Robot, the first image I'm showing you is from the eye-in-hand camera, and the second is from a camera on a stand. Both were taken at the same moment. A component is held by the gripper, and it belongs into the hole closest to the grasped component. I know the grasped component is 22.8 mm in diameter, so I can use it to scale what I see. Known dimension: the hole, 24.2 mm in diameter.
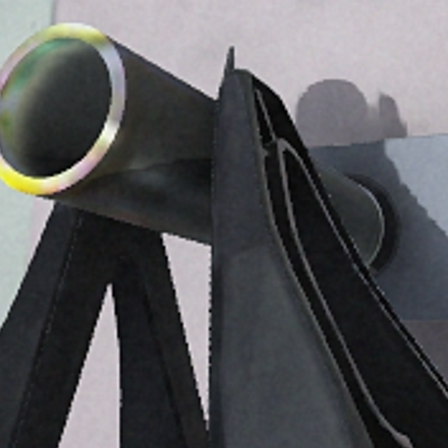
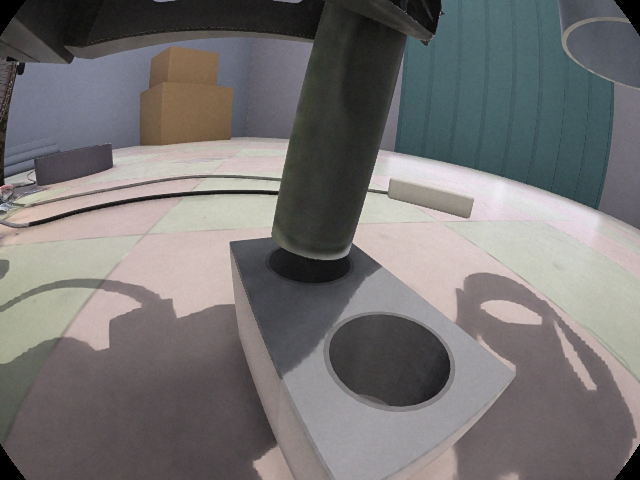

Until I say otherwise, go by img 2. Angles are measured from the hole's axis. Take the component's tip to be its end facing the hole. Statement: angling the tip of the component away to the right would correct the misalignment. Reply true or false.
true
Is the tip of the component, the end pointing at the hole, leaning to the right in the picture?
No
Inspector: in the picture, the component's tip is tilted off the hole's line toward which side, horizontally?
Left
